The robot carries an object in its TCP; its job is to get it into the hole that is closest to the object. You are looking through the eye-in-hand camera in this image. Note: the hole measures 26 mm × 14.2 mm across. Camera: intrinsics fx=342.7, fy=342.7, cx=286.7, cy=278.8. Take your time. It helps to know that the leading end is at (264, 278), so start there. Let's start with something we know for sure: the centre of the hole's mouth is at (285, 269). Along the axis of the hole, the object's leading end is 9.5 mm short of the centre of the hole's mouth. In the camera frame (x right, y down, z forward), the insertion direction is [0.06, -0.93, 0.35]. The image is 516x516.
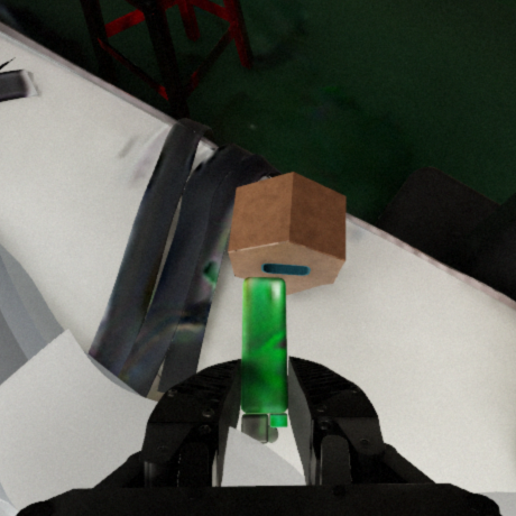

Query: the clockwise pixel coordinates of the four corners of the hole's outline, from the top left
(262, 263), (309, 266), (306, 275), (263, 272)
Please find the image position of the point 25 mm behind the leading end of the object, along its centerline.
(263, 324)
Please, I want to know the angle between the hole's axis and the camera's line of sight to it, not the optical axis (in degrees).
67.9
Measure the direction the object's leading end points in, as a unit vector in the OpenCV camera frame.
[0.00, -0.96, 0.28]
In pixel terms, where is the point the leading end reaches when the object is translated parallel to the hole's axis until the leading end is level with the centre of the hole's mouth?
(265, 262)
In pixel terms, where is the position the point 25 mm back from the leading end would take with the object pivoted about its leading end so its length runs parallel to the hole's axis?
(260, 323)
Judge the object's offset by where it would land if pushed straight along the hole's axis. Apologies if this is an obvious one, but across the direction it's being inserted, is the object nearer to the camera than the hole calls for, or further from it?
nearer
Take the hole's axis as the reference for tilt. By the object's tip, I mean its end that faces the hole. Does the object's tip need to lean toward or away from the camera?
It needs to lean away from the camera.
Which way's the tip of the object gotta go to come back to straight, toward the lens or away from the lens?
Away
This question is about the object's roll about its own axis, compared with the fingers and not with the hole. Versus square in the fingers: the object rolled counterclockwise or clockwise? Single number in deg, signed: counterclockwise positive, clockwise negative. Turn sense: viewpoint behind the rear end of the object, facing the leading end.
-1.6
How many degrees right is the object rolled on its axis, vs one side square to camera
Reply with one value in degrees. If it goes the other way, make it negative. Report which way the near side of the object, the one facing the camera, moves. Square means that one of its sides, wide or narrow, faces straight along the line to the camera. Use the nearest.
1.3
